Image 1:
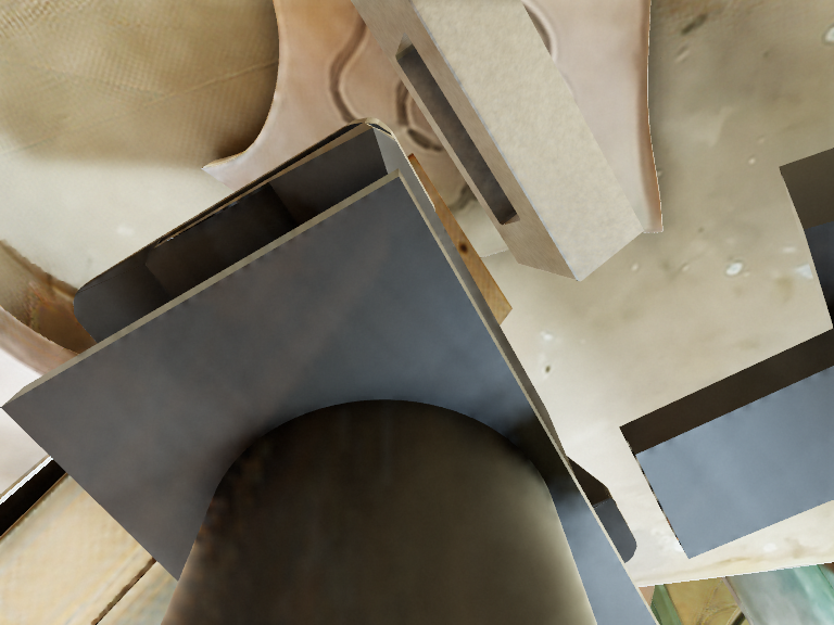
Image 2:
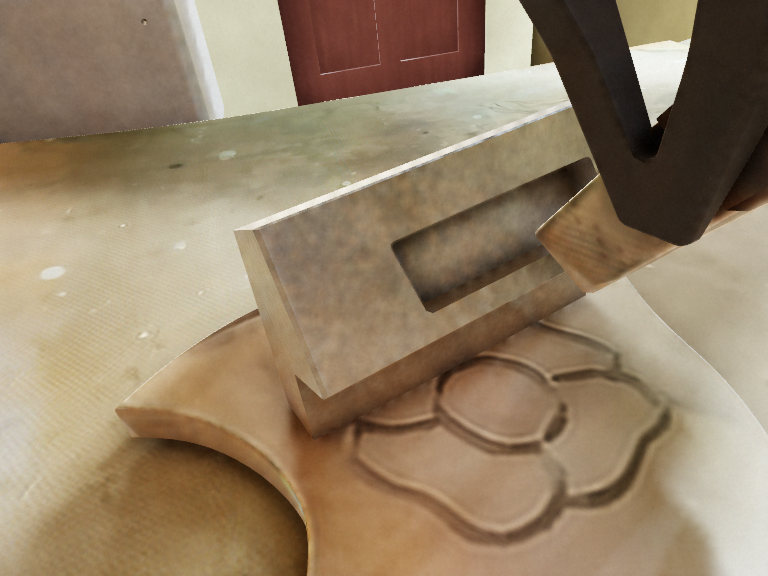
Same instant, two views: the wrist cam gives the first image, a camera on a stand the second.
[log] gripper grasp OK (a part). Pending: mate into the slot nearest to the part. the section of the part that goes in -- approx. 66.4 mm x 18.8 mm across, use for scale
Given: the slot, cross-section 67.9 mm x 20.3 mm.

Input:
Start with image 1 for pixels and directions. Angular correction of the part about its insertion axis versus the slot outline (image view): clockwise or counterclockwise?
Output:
counterclockwise
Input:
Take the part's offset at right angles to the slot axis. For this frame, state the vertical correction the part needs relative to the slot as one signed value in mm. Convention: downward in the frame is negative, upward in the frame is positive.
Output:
+25.3 mm
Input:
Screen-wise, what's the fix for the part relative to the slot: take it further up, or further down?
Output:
Take it further up on the screen.
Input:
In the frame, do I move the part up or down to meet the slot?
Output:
up
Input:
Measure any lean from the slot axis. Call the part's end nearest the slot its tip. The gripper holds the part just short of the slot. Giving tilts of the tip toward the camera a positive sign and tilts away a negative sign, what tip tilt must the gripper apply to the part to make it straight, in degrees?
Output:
+25°
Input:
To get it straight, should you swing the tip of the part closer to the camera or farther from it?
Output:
closer
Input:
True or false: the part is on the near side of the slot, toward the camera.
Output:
False
